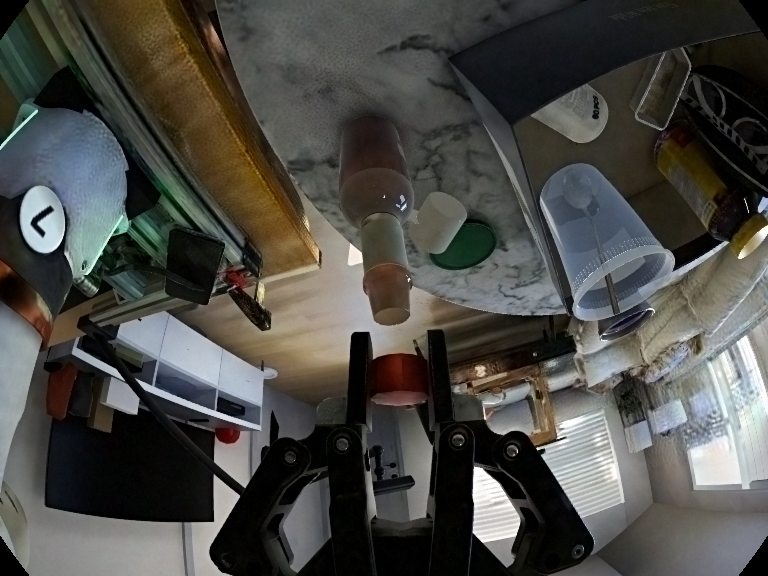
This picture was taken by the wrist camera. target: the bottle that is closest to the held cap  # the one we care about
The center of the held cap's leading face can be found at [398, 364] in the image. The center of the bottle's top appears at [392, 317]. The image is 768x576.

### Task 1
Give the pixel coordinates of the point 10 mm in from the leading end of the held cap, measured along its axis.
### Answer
[399, 387]

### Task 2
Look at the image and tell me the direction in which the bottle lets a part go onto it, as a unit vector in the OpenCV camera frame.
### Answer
[-0.09, -0.82, 0.56]

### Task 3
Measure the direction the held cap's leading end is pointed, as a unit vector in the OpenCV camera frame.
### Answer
[0.00, -0.82, 0.58]

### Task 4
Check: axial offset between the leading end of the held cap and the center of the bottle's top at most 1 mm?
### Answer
No

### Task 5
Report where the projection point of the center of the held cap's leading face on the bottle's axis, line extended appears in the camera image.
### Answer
[398, 373]

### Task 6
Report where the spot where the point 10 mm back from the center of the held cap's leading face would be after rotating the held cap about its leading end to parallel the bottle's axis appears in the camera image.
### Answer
[401, 387]

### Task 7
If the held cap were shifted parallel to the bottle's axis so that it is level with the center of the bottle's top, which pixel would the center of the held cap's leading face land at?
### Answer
[391, 305]

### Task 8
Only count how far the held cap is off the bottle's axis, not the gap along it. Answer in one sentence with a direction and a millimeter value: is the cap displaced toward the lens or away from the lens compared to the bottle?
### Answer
It is displaced 10.9 mm toward the lens.

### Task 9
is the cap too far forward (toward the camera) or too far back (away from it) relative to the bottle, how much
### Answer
too far forward, 10.9 mm

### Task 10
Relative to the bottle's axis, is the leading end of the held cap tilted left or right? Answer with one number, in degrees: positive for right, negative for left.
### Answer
5.2

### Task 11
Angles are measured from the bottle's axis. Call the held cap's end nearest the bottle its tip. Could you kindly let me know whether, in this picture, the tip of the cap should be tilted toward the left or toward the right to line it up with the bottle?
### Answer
The tip should be tilted toward the left.

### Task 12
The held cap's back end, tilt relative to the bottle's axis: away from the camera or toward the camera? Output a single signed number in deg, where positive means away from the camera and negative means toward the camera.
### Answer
-1.1
